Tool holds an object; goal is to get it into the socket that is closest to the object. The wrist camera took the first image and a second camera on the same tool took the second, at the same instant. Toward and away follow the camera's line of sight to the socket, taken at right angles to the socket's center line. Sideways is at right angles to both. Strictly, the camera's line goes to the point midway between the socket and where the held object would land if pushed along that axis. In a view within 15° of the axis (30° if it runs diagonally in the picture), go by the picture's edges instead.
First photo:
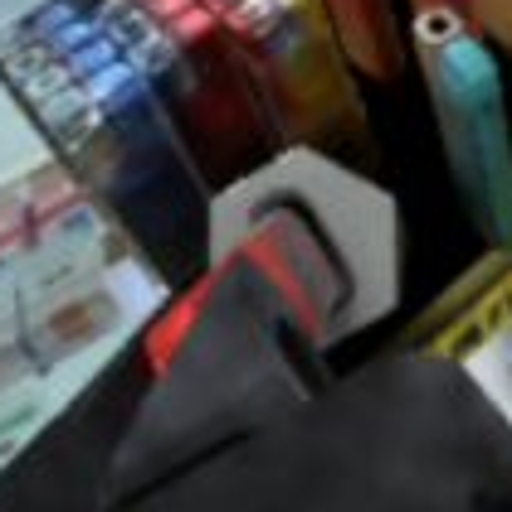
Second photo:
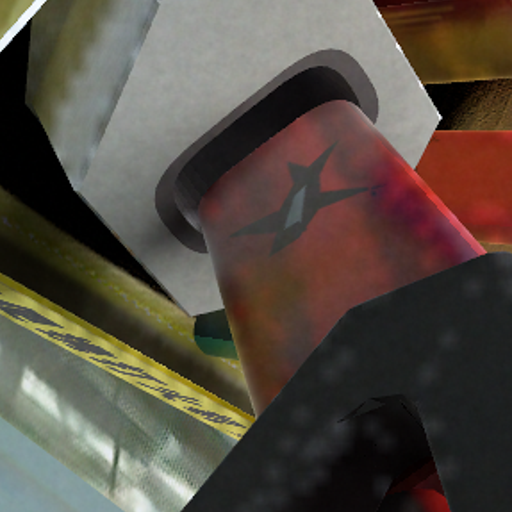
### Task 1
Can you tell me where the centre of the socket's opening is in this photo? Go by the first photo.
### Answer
(302, 252)
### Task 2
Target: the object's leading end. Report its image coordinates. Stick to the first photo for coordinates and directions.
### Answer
(300, 255)
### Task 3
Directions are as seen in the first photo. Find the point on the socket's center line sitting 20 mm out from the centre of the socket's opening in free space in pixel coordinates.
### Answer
(293, 258)
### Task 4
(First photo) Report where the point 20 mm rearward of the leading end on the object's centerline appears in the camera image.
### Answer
(283, 279)
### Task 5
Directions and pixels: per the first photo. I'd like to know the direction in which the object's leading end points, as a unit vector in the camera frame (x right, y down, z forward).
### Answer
[0.14, -0.04, 0.99]
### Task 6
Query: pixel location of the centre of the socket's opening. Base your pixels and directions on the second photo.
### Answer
(269, 153)
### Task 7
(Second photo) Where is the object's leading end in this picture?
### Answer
(284, 171)
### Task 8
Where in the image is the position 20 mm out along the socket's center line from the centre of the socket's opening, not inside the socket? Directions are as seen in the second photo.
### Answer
(333, 221)
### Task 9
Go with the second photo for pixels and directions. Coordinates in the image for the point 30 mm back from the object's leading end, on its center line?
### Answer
(342, 278)
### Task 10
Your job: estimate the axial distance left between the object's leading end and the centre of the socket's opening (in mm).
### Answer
5.7 mm
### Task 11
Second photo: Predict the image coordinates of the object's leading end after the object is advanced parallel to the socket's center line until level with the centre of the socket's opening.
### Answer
(267, 153)
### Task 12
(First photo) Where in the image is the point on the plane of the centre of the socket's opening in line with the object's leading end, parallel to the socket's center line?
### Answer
(302, 253)
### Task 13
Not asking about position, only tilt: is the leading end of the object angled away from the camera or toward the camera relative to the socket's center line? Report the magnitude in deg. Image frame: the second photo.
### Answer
Away, 10 deg
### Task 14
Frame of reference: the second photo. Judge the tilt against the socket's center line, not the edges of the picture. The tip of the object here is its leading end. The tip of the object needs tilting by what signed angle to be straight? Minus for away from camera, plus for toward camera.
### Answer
+10°
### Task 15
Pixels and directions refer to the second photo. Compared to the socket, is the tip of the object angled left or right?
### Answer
Right.
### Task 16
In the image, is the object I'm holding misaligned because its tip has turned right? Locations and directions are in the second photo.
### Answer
Yes
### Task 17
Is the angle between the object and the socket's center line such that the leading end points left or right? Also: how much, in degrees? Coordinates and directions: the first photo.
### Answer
Right, 4 deg
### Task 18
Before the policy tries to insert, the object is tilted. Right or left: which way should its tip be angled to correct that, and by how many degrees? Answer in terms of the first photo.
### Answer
Left, 4 degrees
